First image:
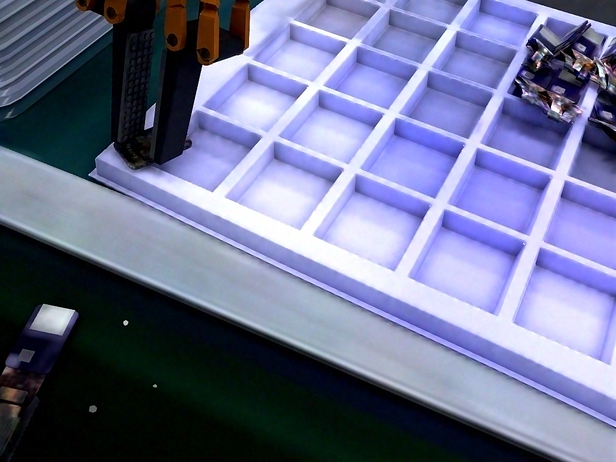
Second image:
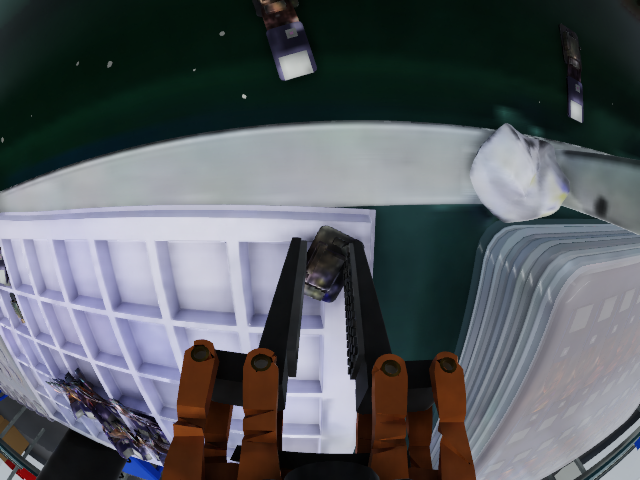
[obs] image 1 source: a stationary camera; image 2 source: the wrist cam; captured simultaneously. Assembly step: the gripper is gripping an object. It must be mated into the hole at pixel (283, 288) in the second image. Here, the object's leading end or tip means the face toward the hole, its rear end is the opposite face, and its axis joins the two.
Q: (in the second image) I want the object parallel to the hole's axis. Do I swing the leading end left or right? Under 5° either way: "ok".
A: ok
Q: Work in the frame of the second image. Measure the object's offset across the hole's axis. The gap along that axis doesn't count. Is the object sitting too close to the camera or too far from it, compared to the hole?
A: Too close
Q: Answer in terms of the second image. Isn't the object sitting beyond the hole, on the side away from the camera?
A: No
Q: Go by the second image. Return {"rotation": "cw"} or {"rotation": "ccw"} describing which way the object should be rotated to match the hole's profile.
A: {"rotation": "ccw"}
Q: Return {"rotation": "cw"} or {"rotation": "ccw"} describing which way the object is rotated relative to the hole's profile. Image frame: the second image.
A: {"rotation": "cw"}
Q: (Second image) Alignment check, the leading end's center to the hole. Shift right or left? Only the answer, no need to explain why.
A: left
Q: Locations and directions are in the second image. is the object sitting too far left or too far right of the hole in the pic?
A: too far right
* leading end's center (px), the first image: (153, 145)
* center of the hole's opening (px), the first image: (204, 148)
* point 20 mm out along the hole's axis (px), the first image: (202, 121)
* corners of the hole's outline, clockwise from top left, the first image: (141, 161), (196, 109), (263, 136), (212, 192)
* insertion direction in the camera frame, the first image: [-0.07, 0.67, 0.74]
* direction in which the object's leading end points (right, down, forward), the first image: [-0.07, 0.65, 0.76]
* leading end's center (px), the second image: (327, 265)
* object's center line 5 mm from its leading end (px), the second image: (328, 269)
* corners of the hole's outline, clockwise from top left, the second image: (238, 241), (326, 242), (324, 328), (247, 326)
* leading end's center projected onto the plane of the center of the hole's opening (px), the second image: (327, 264)
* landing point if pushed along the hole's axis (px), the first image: (153, 148)
